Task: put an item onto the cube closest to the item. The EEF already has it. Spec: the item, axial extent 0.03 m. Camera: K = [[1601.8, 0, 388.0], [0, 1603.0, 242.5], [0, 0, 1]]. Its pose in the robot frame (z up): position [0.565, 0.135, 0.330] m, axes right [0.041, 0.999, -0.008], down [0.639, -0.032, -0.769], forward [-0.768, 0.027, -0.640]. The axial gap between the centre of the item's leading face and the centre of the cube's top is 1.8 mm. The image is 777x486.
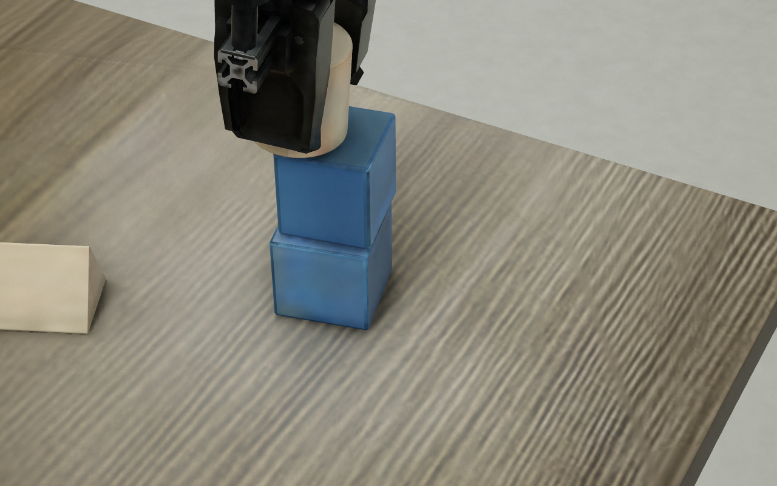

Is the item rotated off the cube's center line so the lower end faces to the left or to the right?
Left

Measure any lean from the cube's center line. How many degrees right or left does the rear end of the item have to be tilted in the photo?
4° left.

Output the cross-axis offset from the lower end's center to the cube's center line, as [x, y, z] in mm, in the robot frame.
[0.0, 10.9, 0.0]

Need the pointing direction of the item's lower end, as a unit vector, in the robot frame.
[-0.01, -0.07, -1.00]

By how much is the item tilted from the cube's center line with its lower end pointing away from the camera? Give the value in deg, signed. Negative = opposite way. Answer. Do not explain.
1

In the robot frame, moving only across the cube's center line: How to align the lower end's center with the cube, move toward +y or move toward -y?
+y

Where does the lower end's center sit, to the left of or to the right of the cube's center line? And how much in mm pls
Left, 10.9 mm

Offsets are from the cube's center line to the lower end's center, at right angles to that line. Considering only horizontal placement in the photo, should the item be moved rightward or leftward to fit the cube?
It should be moved rightward.
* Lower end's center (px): [297, 128]
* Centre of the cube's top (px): [335, 132]
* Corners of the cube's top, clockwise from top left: [304, 96], [397, 112], [368, 170], [271, 153]
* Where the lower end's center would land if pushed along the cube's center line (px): [297, 133]
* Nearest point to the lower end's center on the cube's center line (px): [335, 127]
